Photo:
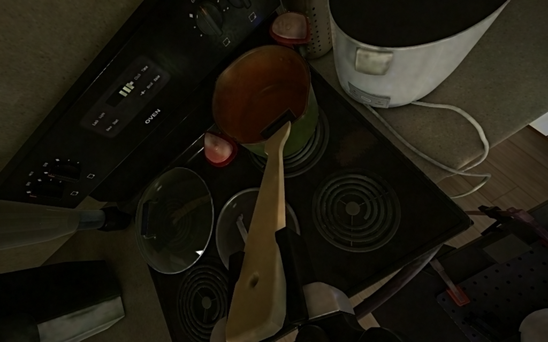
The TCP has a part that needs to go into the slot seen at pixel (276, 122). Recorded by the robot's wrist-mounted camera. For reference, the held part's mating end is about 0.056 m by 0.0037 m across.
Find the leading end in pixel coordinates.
(278, 130)

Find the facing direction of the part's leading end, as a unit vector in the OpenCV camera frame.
[0.05, -0.44, 0.90]

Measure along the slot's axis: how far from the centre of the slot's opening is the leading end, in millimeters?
Unclear from nearly end-on: about 75 to 119 mm. A side view would help.

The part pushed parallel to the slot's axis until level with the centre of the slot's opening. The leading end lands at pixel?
(280, 122)

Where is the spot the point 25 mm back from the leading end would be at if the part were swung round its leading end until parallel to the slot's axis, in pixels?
(277, 134)

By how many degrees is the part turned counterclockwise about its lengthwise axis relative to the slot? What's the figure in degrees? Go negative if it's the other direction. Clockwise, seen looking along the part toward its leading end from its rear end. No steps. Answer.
3.2

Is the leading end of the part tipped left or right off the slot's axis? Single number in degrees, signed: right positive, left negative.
-1.1

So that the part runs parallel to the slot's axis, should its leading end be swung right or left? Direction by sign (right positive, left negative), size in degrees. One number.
1.1
